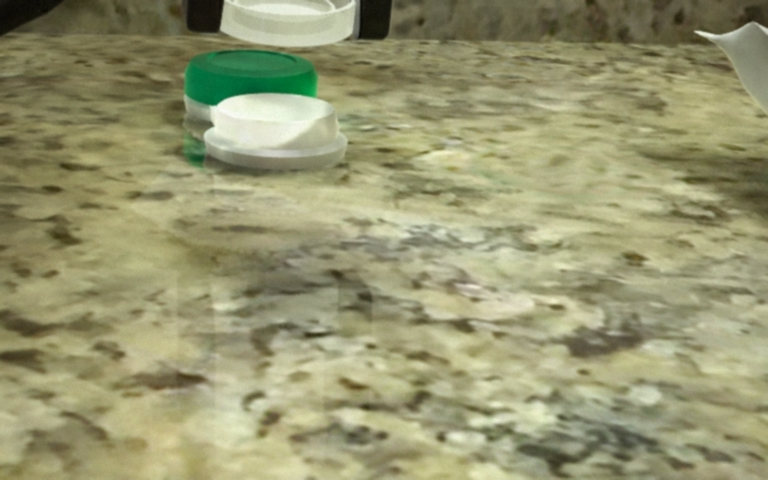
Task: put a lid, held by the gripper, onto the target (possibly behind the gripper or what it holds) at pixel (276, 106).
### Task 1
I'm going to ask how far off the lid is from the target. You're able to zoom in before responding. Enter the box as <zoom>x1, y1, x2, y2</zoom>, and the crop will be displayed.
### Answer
<zoom>190, 0, 420, 230</zoom>
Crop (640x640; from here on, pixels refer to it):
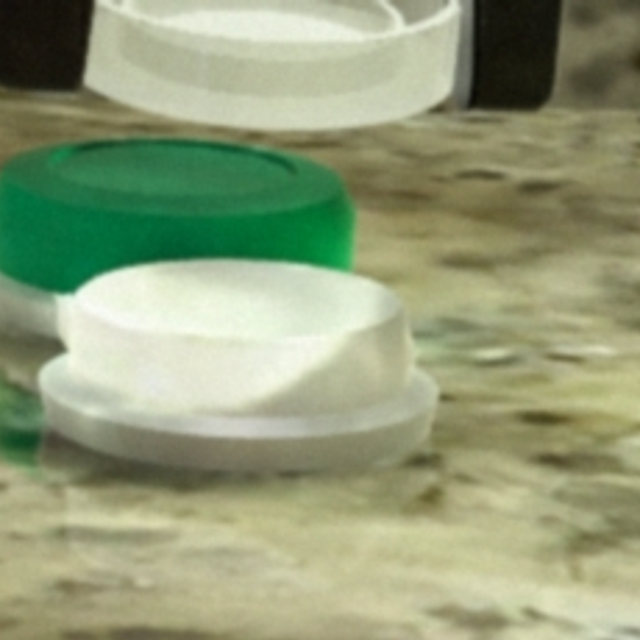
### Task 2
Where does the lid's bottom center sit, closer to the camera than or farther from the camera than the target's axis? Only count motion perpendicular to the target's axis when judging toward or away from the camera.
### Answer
closer
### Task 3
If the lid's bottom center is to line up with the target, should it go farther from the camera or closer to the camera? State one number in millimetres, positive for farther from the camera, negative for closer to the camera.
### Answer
1.6
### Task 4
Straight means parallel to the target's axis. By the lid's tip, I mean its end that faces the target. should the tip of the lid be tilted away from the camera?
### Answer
no
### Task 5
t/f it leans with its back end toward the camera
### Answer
true
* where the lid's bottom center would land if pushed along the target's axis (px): (250, 302)
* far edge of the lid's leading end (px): (262, 5)
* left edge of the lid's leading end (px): (58, 50)
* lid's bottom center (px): (260, 64)
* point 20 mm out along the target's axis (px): (251, 51)
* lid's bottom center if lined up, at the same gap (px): (251, 60)
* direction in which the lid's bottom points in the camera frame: [-0.09, 0.90, 0.44]
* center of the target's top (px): (241, 297)
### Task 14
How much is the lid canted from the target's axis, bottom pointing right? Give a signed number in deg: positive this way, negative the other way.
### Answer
-1
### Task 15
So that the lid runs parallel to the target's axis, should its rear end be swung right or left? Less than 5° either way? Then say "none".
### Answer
none
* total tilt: 6°
